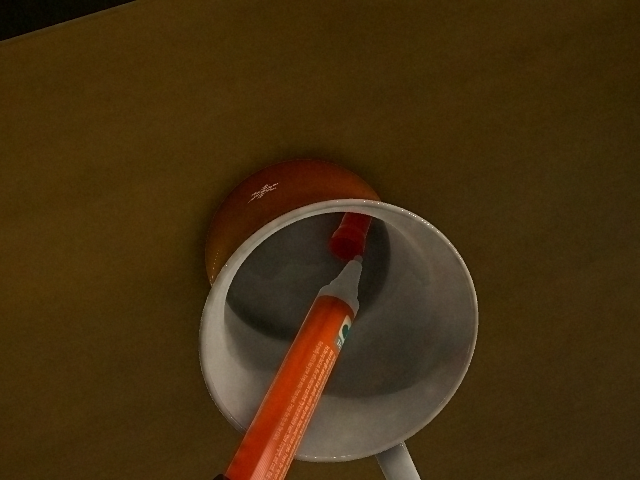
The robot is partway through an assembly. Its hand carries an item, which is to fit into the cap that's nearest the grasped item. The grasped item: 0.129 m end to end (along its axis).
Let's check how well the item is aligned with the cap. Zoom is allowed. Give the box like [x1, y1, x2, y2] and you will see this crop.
[290, 210, 410, 330]
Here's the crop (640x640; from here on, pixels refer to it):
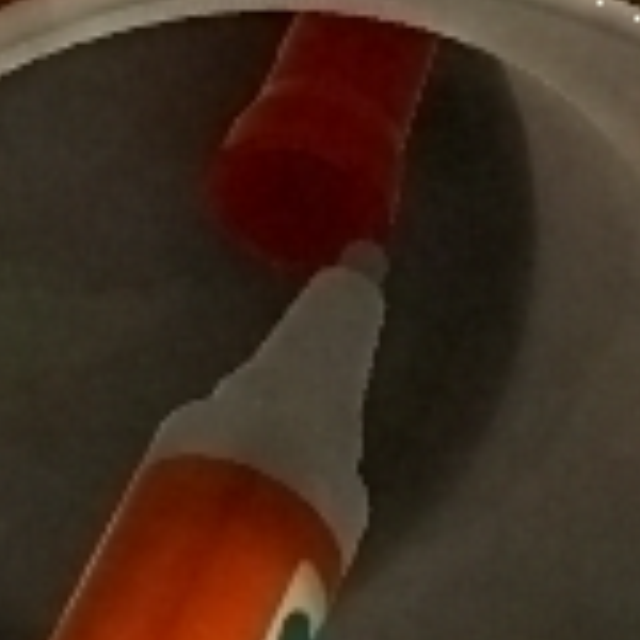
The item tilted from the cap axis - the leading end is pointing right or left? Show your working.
Leading end at (368, 252)
30 mm back along its center line: (235, 532)
If it were straight, that would be at (258, 547)
The difference has a component of 26.6 px left
At about 14.07 px/mm, that's 26.6 / 14.07 = 1.9 mm
Its tail end leans asin(1.9 / 30) = 4° that way, so its leading end points right
So: Right
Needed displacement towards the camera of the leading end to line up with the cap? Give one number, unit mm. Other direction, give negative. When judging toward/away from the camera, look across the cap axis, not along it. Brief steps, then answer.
Leading end at (368, 252), cap at (297, 206)
Gap along the axis ≈ 4.4 mm
Pushed straight in, it lands at (383, 212)
Its miss has a component of 24.6 px towards the camera
Scale that way ≈ 8.39 px/mm
Offset = 24.6 / 8.39 = 2.9 mm
So: -2.9
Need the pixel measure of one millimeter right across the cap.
12.5
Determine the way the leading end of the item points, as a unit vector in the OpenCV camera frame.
[0.37, -0.64, 0.67]
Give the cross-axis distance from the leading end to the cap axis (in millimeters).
7.2 mm
